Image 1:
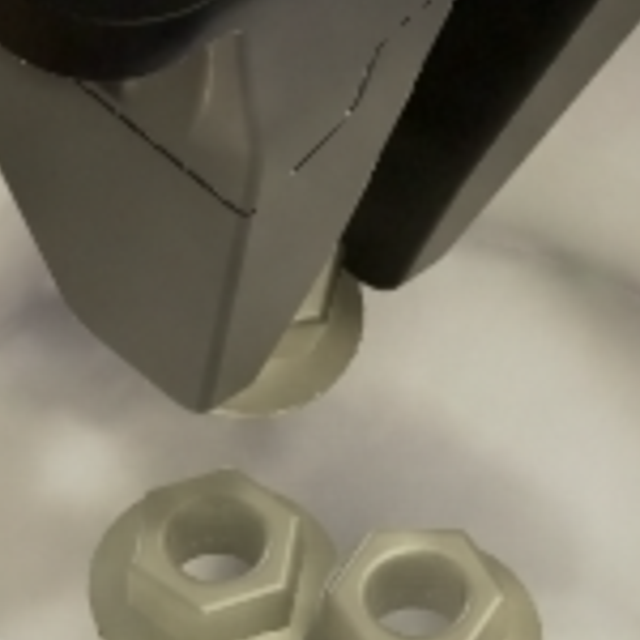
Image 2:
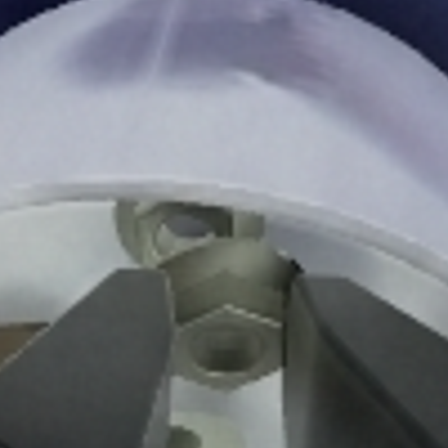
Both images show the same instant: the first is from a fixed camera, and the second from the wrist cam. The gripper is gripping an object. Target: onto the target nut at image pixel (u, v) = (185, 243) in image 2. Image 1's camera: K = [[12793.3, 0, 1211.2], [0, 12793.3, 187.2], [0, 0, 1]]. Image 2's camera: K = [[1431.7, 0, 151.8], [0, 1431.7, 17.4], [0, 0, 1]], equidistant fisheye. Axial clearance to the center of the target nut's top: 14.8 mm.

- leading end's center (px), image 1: (233, 304)
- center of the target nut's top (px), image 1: (217, 538)
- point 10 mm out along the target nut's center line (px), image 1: (219, 435)
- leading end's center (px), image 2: (224, 301)
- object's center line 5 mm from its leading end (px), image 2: (226, 347)
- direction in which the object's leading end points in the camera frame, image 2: [0.00, -0.55, 0.84]
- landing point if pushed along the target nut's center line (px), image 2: (234, 213)
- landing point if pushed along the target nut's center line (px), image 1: (230, 458)

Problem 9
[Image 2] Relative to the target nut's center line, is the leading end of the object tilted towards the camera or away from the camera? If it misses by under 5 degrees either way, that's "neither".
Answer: towards

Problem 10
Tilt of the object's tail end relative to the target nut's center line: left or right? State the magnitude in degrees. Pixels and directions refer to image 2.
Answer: right, 7 degrees

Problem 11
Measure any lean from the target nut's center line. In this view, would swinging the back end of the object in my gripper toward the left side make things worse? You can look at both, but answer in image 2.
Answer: No

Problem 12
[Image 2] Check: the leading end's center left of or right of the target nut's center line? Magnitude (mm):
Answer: right, 3.9 mm

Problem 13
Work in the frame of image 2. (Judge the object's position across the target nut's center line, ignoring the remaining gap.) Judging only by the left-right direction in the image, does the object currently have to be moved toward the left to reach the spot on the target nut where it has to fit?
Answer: Yes

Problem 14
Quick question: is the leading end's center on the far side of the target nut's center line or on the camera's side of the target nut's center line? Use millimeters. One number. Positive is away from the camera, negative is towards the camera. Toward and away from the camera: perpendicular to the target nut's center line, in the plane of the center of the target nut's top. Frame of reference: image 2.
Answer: -3.6

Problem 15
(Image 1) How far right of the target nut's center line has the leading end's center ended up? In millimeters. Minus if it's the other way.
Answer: 0.6

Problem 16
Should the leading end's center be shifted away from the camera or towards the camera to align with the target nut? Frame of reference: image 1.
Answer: towards

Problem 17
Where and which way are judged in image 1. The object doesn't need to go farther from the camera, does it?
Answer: No, it doesn't.
